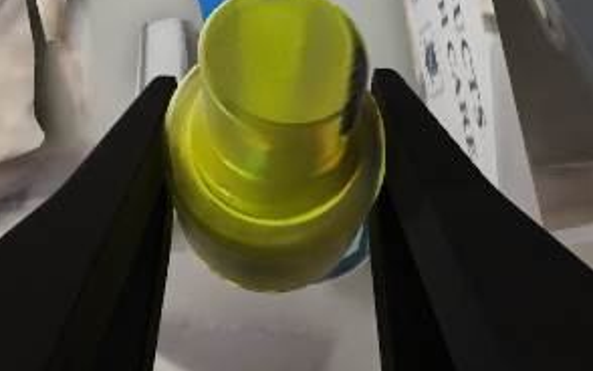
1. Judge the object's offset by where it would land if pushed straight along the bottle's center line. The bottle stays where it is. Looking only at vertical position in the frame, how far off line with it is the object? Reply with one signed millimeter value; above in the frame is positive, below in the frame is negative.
+4 mm
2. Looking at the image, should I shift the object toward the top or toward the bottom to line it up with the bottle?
Shift it toward the bottom of the image.
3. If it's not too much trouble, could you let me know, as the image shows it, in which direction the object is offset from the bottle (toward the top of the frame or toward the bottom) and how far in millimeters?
Toward the top of the frame, 4 mm
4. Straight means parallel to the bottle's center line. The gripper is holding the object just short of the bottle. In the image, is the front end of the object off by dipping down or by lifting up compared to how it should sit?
down
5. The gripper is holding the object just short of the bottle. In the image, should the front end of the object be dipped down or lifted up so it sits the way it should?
up
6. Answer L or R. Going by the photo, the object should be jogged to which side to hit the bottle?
R
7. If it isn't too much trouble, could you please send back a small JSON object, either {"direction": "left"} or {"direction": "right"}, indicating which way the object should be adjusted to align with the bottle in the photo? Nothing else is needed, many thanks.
{"direction": "right"}
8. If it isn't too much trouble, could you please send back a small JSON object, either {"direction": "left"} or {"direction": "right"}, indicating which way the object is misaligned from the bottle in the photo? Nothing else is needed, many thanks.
{"direction": "left"}
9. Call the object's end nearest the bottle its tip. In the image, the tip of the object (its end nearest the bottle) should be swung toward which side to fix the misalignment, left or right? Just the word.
right
